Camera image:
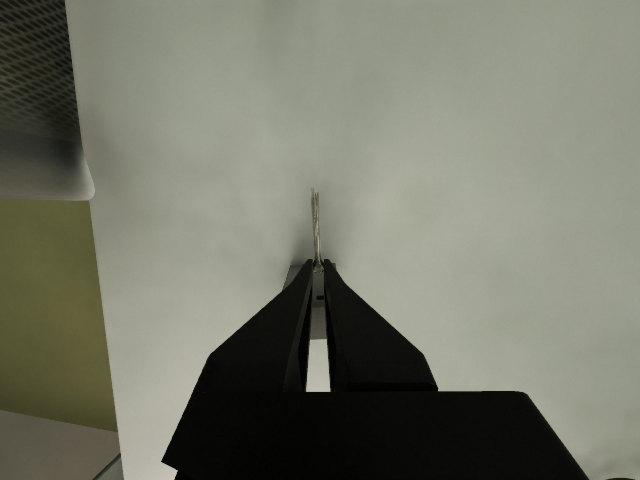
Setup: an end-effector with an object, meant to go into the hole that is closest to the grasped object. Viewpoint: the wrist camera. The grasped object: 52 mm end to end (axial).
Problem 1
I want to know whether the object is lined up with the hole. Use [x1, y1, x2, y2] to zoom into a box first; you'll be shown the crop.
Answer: [240, 210, 370, 340]
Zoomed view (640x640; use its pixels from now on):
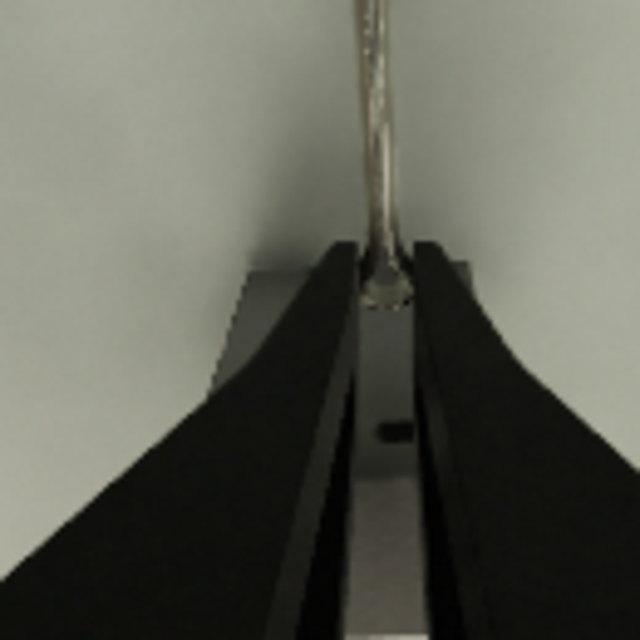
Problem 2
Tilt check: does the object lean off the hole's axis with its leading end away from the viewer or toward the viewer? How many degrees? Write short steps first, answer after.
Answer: If it were straight, the object would be seen about 63° from end-on
It's seen about 48° from end-on
Its rear end leans 63 - 48 = 15° toward the viewer, so its leading end points away from the viewer
So: away, 15°
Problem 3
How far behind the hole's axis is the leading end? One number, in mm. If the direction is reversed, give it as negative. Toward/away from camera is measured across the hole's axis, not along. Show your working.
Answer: Leading end at (387,306), hole at (408,430)
Gap along the axis ≈ 19.4 mm
Pushed straight in, it lands at (395,439)
Its miss has a component of 7.6 px toward the viewer
Scale that way ≈ 4.5 px/mm
Offset = 7.6 / 4.5 = 1.7 mm
So: -1.7
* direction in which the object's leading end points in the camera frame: [0.03, 0.85, 0.53]
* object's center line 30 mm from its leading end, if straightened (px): (372,71)
